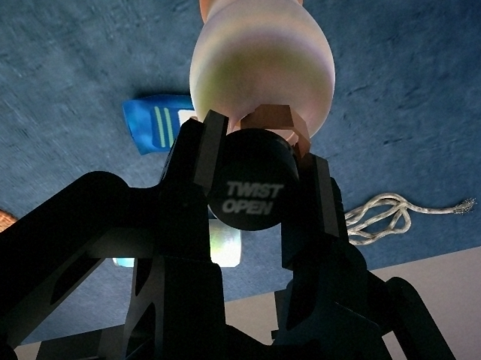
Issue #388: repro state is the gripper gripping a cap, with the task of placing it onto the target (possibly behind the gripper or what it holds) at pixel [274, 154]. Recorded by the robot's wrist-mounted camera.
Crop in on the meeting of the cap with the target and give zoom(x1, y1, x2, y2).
zoom(160, 60, 360, 260)
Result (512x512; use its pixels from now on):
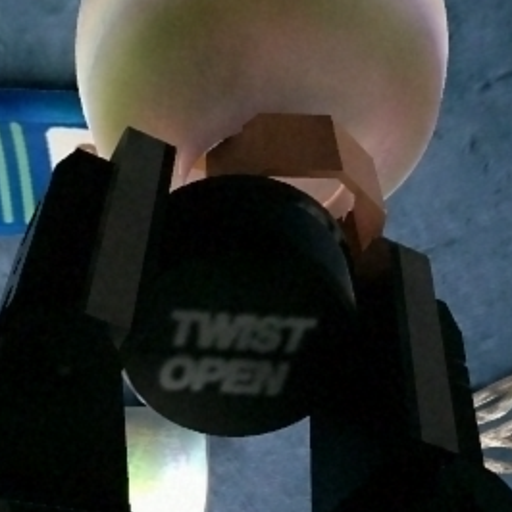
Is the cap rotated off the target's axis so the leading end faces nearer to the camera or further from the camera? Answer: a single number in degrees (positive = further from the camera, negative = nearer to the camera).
11
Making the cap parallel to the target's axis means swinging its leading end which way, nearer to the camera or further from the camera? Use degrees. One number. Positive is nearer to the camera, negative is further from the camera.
11
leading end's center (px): (235, 279)
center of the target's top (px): (294, 240)
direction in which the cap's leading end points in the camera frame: [-0.02, -0.55, 0.83]
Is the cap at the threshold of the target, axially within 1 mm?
no
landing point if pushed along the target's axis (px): (232, 245)
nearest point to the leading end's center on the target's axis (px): (299, 275)
